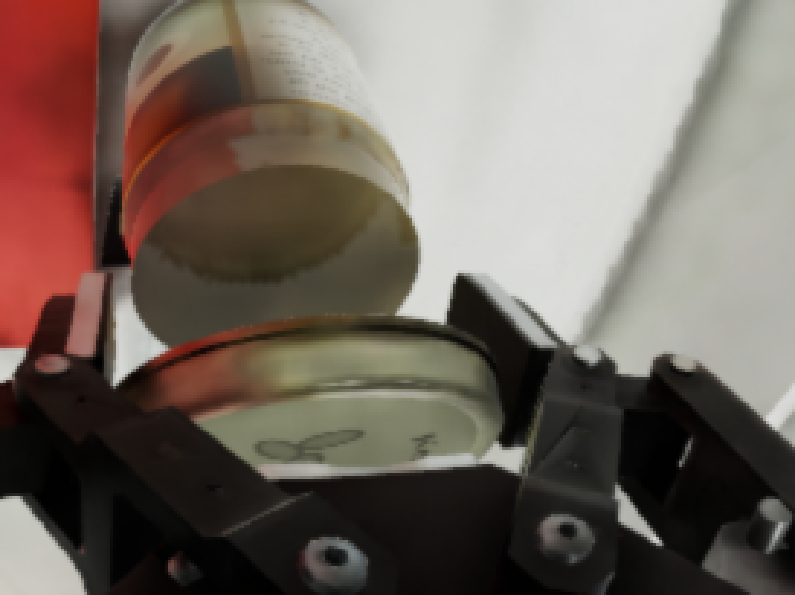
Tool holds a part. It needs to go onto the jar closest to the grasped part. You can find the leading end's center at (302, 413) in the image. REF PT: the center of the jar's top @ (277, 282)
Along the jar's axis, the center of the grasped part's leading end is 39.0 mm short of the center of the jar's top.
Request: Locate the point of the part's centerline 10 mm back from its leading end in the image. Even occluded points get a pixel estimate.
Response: (307, 462)
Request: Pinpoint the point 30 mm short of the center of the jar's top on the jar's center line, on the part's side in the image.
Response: (295, 388)
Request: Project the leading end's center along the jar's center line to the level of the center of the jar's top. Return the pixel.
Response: (278, 269)
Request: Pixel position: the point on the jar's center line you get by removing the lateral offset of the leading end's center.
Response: (300, 425)
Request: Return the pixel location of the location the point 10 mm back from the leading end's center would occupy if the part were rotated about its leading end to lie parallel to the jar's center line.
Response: (309, 457)
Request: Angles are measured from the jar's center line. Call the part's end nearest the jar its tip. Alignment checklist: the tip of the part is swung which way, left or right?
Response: right
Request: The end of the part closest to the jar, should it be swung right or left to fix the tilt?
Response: It should be swung left.
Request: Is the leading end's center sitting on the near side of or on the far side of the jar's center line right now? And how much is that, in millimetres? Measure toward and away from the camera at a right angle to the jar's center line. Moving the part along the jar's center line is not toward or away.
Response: Near side, 4 mm
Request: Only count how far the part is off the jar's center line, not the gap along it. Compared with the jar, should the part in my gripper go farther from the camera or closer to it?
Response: It should go farther from the camera.
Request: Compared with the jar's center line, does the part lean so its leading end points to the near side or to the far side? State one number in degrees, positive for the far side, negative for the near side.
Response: -11
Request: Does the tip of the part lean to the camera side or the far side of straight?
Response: It leans to the camera side, by 11°.
